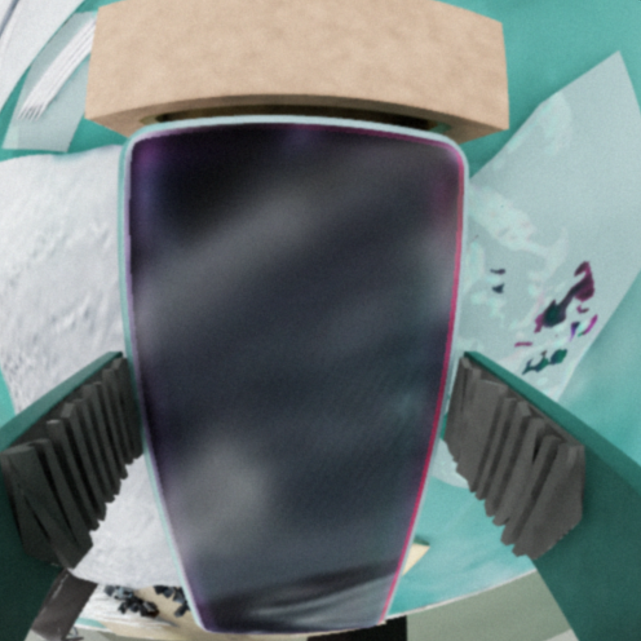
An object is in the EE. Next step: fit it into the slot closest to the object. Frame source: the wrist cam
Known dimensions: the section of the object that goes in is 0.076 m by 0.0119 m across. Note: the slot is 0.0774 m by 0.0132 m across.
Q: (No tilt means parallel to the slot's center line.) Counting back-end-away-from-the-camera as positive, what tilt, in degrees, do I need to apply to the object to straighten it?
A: 5 degrees

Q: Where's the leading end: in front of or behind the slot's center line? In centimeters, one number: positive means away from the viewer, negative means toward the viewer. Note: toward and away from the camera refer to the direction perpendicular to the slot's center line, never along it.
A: -2.1

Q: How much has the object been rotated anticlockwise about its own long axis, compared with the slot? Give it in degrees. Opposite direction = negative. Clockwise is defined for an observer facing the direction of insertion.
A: -1

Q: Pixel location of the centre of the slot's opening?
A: (297, 112)

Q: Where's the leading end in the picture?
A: (298, 121)

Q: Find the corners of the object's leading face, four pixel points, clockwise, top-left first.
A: (132, 125), (458, 136), (440, 146), (147, 137)

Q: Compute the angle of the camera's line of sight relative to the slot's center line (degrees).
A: 72

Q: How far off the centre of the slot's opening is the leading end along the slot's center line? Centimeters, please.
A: 0.9 cm

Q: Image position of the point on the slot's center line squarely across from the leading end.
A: (297, 142)

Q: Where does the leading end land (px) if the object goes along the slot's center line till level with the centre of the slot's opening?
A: (298, 85)

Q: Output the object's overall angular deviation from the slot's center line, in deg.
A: 5
